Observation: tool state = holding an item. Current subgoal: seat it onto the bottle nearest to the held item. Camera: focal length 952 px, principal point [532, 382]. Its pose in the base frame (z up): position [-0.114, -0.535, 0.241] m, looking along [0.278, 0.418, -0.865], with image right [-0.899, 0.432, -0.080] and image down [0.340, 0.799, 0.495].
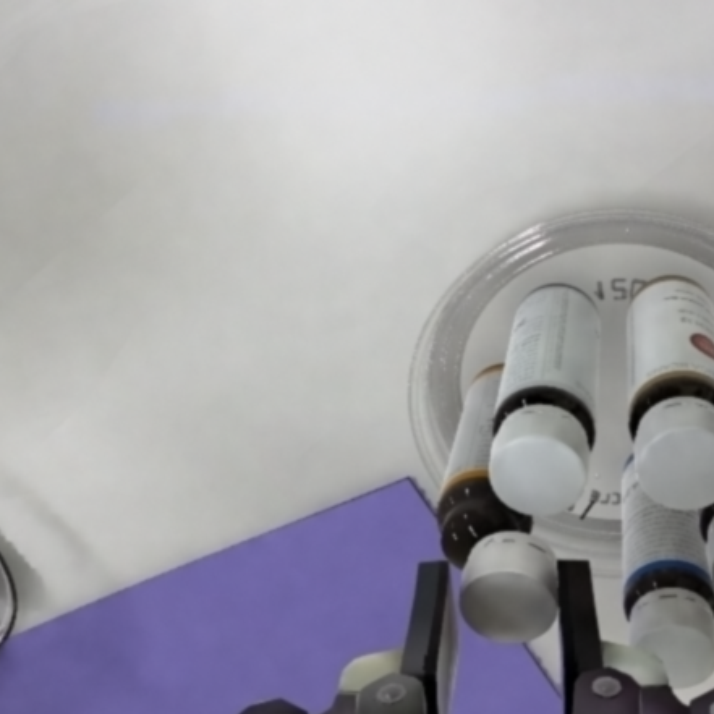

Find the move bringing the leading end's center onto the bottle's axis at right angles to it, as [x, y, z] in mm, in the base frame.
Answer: [8.8, -2.3, 0.0]
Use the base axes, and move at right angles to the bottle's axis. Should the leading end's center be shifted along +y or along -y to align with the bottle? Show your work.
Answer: Move right ≈ -8.6 mm, along [-0.83, 0.56, 0.00]
Move to the far side ≈ 3.1 mm, along [0.56, 0.83, 0.00]
y: -8.6 × 0.56 + 3.1 × 0.83 = -2.2 mm
So: -y
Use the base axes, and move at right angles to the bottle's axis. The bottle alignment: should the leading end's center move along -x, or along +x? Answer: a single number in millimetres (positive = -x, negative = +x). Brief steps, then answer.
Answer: Move right ≈ -8.6 mm, along [-0.83, 0.56, 0.00]
Move to the far side ≈ 3.1 mm, along [0.56, 0.83, 0.00]
x: -8.6 × -0.83 + 3.1 × 0.56 = 8.9 mm
So: -8.9
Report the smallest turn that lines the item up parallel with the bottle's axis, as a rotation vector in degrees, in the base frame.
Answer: [1, 0, 0]
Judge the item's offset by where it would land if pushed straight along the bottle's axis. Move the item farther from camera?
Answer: Yes
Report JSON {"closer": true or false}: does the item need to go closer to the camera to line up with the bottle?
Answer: {"closer": false}
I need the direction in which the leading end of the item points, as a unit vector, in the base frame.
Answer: [0.00, -0.02, -1.00]
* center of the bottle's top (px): [479, 545]
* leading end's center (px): [513, 566]
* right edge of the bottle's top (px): [517, 552]
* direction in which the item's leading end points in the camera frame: [0.07, -0.51, 0.86]
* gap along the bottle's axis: 8.7 mm
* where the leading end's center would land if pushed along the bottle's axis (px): [516, 541]
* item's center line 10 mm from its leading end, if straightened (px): [508, 596]
